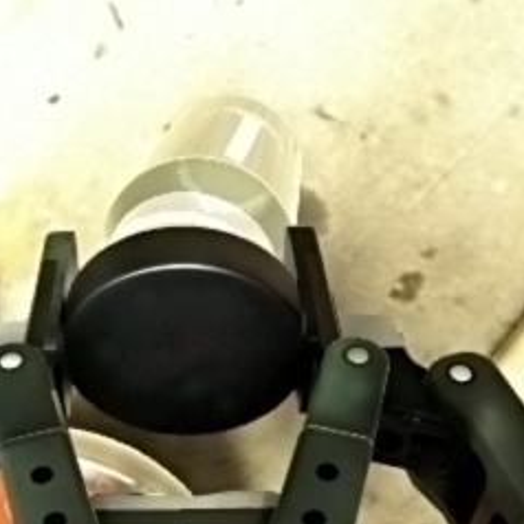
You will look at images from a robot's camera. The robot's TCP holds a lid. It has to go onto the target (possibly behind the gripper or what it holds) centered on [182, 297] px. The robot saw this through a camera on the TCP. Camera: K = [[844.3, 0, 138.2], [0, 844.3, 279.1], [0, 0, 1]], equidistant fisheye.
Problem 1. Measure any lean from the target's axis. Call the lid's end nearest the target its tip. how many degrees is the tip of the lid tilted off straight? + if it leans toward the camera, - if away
+13.2°

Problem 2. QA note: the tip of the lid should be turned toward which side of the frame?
Right

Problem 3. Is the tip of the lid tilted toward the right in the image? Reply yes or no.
no

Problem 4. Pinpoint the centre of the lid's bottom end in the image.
[185, 320]

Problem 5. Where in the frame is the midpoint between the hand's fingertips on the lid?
[183, 255]

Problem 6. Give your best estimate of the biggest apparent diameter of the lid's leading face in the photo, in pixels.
238

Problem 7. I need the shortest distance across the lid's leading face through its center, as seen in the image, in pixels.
173

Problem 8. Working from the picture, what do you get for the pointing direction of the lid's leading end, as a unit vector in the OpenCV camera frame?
[0.06, -0.66, 0.75]

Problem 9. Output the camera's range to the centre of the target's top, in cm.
18.4 cm

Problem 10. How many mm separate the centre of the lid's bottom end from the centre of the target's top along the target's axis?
9.5 mm

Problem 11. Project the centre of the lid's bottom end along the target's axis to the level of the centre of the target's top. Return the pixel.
[191, 300]

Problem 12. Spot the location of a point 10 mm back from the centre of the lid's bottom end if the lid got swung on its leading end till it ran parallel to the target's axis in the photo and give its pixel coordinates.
[177, 343]

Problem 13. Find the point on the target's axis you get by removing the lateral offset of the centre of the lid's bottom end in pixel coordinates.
[174, 317]
